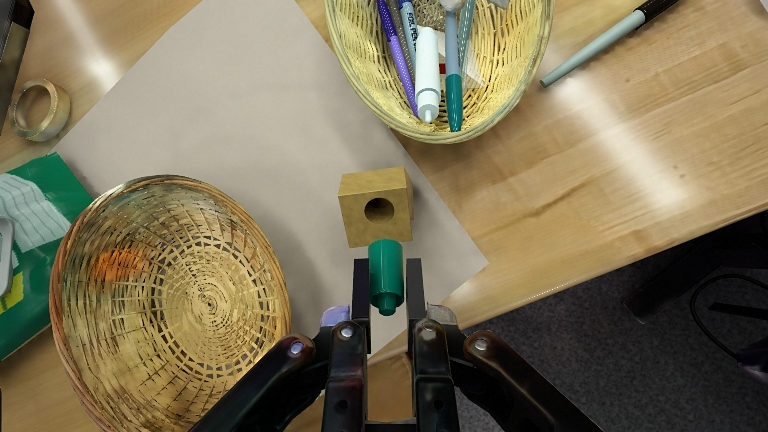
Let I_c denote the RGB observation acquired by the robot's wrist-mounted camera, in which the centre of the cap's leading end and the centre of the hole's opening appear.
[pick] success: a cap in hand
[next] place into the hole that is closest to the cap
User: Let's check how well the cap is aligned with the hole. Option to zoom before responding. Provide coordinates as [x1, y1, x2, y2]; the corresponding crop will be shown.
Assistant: [300, 140, 490, 330]
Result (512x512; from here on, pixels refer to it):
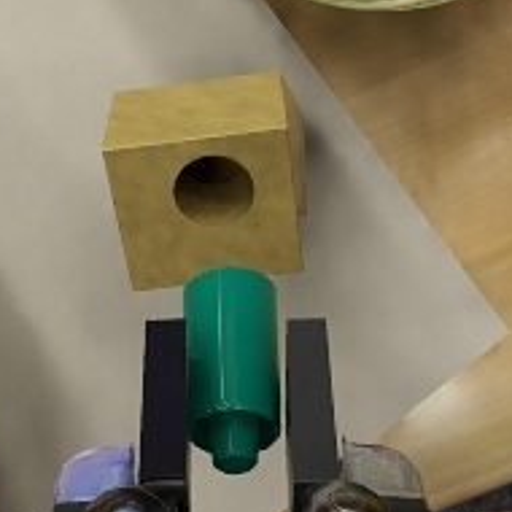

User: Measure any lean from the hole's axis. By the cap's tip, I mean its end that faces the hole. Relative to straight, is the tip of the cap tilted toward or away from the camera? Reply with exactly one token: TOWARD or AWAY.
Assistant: TOWARD

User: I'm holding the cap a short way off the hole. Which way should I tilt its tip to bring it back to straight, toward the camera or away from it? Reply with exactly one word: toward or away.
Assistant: away

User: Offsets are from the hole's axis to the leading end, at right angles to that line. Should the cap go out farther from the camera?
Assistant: Yes

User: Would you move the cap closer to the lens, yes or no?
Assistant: No

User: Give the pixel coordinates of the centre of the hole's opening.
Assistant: (214, 191)

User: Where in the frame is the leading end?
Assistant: (230, 297)

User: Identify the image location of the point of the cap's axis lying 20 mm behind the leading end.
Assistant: (232, 384)

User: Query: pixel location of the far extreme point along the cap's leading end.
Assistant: (230, 326)

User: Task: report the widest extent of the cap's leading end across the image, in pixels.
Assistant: 96

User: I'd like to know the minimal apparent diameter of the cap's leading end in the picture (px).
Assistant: 59

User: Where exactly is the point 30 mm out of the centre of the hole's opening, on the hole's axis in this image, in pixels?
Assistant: (214, 259)

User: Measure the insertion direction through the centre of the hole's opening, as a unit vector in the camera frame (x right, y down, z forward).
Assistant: [-0.01, -0.50, 0.87]

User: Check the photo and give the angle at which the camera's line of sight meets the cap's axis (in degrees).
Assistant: 52

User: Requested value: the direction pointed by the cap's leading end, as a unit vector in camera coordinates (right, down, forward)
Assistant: [-0.02, -0.73, 0.69]

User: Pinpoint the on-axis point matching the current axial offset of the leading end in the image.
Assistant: (214, 314)

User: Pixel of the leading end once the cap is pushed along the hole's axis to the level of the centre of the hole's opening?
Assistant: (227, 176)
